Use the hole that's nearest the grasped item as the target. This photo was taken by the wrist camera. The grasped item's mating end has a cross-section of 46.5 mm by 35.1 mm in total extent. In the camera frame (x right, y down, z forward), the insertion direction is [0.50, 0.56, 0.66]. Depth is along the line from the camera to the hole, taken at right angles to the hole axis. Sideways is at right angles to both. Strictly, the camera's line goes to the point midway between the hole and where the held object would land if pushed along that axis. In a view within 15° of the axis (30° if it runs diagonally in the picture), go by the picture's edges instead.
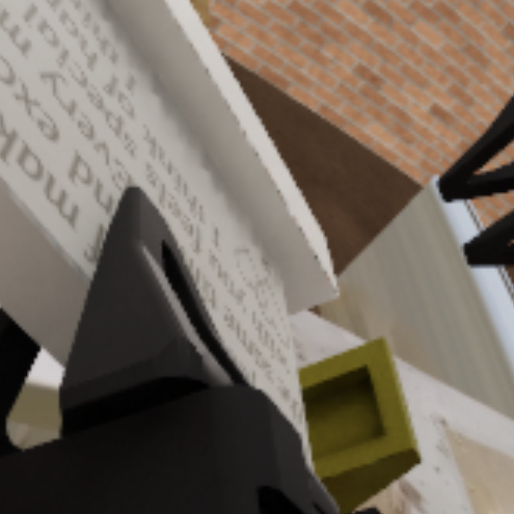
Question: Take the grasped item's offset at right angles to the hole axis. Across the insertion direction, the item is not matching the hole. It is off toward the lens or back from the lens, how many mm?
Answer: Back from the lens, 9.7 mm.
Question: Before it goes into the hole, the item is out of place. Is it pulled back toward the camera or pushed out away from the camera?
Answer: Pushed out
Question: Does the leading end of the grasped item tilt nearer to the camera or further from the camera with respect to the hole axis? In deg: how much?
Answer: nearer, 3°
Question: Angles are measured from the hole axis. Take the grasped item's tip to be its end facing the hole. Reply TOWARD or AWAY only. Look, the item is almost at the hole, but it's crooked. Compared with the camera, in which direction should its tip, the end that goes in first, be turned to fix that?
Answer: AWAY
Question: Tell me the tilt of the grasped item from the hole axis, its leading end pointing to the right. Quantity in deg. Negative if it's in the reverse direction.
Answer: -2
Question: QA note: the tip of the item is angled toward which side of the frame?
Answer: Left
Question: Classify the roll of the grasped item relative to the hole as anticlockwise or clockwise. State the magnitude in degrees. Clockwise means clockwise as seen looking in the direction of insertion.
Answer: 0°
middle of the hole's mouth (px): [326, 417]
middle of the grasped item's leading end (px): [280, 287]
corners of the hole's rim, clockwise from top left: [271, 400], [367, 364], [385, 435], [283, 470]
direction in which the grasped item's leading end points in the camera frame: [0.48, 0.62, 0.62]
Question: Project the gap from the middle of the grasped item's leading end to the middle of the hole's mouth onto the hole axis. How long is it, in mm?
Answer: Can't tell exactly at this size: about 57 to 98 mm. A closer look would help.
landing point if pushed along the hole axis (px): [347, 380]
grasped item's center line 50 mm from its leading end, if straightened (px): [226, 213]
